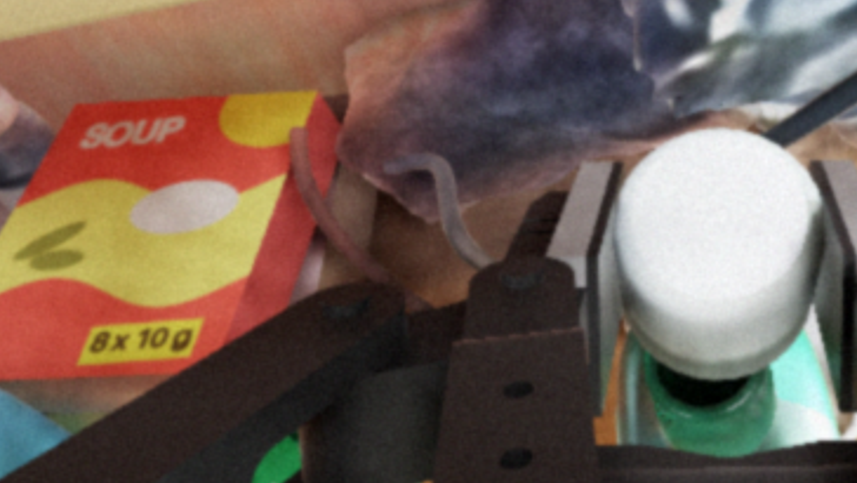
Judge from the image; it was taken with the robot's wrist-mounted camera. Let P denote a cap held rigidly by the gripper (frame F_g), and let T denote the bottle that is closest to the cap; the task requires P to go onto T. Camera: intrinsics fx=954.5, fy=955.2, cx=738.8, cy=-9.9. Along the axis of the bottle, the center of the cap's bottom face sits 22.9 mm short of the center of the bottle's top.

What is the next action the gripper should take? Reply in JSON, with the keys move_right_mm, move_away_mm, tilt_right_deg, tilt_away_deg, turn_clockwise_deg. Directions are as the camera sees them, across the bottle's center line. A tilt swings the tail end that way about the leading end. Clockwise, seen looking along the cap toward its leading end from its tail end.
{"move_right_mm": -4.8, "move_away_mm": -0.9, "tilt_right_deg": -5, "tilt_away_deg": 7, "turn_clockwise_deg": 0}

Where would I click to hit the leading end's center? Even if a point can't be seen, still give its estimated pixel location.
[717, 280]

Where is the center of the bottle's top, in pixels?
[704, 355]

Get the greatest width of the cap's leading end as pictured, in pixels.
193

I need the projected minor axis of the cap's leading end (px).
185

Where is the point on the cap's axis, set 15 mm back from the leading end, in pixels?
[719, 240]

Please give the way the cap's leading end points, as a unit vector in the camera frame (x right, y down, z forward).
[-0.03, 0.63, 0.77]

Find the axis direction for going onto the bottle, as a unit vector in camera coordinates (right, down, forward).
[0.08, 0.70, 0.71]

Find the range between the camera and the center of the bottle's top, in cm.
18.1 cm

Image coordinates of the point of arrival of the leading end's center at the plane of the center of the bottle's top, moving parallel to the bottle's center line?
[730, 343]
